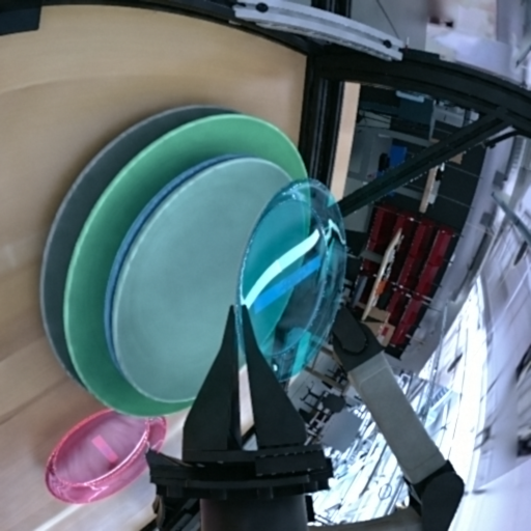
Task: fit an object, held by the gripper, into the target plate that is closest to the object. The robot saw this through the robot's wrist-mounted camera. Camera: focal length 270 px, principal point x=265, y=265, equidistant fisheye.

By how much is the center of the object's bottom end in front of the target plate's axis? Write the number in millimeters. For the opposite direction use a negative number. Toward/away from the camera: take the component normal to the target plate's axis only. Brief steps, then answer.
Leading end at x=292, y=280, target plate at x=234, y=293
Gap along the axis ≈ 26.3 mm
Pushed straight in, it lands at x=265, y=267
Its miss has a component of 15.5 px away from the viewer
Scale that way ≈ 0.62 px/mm
Offset = 15.5 / 0.62 = 25.0 mm
Answer: -25.0

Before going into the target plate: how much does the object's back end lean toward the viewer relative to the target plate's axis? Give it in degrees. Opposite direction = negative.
+11

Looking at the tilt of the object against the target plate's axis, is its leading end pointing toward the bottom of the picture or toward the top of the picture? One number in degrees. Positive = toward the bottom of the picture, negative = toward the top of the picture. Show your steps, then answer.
Leading end at x=292, y=280
10 mm back along its center line: x=303, y=282
If it were straight, that would be at x=302, y=285
The difference has a component of 2.5 px toward the top of the picture
At about 1.29 px/mm, that's 2.5 / 1.29 = 1.9 mm
Its back end leans asin(1.9 / 10) = 11° that way, so its leading end points toward the bottom of the picture
Answer: +11

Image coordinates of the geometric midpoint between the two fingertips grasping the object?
x=239, y=310

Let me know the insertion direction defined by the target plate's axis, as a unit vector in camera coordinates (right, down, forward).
[-0.80, -0.37, 0.47]

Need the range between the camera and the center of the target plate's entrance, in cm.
20.4 cm

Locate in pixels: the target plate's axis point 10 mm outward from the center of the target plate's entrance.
x=245, y=299

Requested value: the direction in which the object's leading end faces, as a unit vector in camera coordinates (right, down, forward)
[-0.79, -0.14, 0.60]

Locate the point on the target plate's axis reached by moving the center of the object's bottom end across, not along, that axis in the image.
x=262, y=309

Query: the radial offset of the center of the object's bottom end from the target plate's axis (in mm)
38.3 mm
